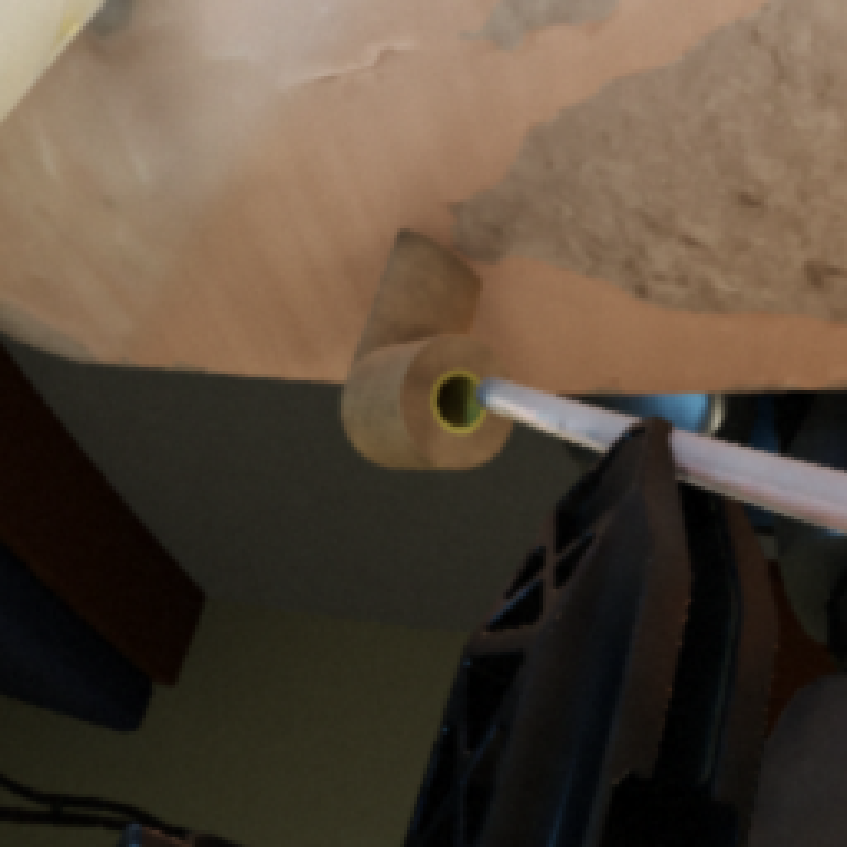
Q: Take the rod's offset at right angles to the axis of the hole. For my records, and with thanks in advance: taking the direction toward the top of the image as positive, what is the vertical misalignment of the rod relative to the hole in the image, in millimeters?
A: +1.1 mm
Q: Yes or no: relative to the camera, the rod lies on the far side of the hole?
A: Yes
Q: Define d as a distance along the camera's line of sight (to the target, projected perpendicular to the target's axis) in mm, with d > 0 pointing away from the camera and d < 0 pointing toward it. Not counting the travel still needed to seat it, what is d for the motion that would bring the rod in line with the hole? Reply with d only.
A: -6.2
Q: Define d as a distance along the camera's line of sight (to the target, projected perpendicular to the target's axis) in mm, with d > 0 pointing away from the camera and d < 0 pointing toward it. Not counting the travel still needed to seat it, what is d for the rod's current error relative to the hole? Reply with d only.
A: 6.2
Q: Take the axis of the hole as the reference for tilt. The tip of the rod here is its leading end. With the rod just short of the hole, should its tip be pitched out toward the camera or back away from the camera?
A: Out toward the camera
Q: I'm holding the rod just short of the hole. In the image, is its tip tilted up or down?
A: Up
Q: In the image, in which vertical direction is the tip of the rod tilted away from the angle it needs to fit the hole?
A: Up
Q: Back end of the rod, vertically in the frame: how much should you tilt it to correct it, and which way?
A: 9.6°, up
